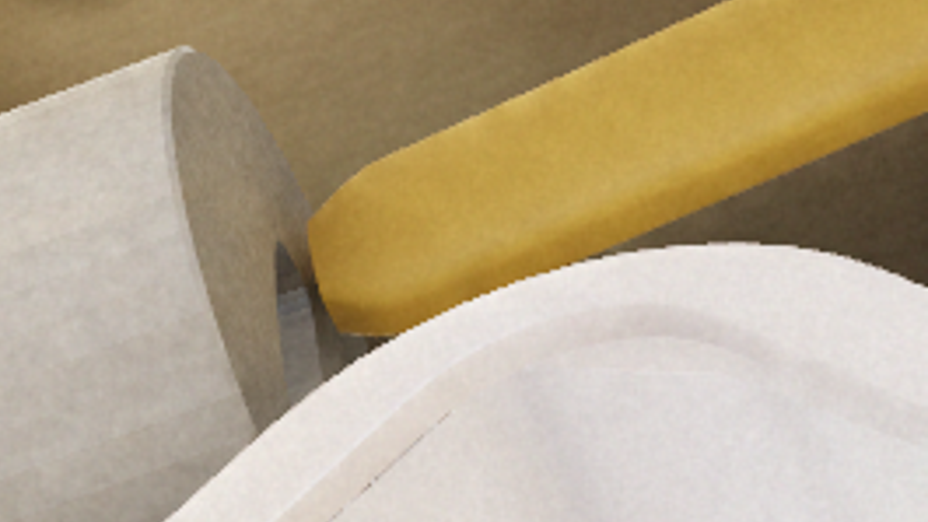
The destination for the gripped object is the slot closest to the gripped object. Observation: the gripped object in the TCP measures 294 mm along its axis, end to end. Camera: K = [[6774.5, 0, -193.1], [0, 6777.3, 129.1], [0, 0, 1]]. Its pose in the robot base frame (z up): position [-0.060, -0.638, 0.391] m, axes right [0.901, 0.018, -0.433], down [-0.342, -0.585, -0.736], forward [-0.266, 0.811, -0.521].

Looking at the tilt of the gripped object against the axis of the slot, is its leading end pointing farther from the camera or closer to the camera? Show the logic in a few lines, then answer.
If it were straight, the gripped object would be seen about 78° from end-on
It's seen about 82° from end-on
Its rear end leans 82 - 78 = 4° farther from the camera, so its leading end points closer to the camera
So: Closer
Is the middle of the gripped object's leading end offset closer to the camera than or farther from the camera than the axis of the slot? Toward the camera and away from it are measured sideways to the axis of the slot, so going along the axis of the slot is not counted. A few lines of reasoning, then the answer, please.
Leading end at (323, 277), slot at (300, 349)
Gap along the axis ≈ 1.9 mm
Pushed straight in, it lands at (302, 285)
Its miss has a component of 23.8 px farther from the camera
Scale that way ≈ 2.6 px/mm
Offset = 23.8 / 2.6 = 9.2 mm
So: Farther
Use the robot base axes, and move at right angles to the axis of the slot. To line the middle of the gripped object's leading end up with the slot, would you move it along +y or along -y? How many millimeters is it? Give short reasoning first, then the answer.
Move down in the image ≈ 4.8 mm, along [0.00, -0.58, -0.81]
Move farther from the camera ≈ -9.2 mm, along [0.00, 0.81, -0.58]
y: 4.8 × -0.58 + -9.2 × 0.81 = -10.2 mm
So: 10.2 mm -y
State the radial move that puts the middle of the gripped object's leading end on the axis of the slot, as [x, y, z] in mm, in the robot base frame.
[0.0, -10.2, 1.5]
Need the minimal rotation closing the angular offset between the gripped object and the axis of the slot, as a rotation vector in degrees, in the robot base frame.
[0, 0, -4]
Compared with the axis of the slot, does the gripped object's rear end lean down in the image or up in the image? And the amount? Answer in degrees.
2° up
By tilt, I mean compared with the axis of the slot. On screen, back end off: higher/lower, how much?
Higher, 2°
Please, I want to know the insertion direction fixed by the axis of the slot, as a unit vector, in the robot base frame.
[-1.00, 0.00, 0.00]
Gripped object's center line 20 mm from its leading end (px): (550, 184)
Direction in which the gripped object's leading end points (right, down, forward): [-0.90, 0.38, 0.21]
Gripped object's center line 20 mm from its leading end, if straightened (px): (552, 194)
